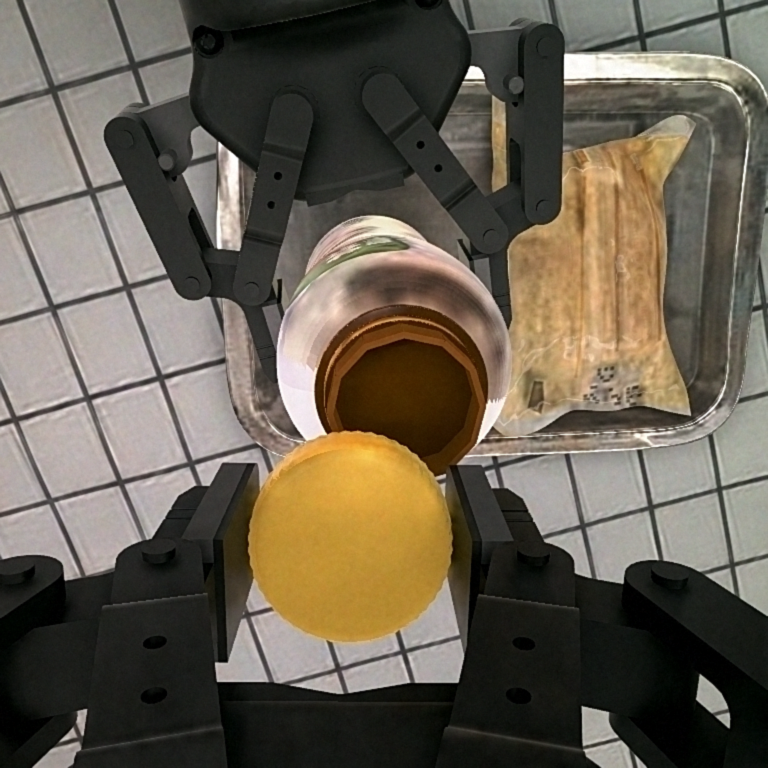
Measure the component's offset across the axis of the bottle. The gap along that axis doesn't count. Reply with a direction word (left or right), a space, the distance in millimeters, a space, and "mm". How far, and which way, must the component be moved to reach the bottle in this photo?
right 14 mm
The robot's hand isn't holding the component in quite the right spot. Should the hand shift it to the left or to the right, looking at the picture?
It should shift it to the right.
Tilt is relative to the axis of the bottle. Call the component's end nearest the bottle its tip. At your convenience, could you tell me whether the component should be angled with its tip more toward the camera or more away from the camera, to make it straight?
Toward
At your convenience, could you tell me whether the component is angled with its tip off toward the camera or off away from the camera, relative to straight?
Away
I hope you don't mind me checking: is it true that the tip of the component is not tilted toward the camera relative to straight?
Yes
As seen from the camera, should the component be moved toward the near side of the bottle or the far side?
near
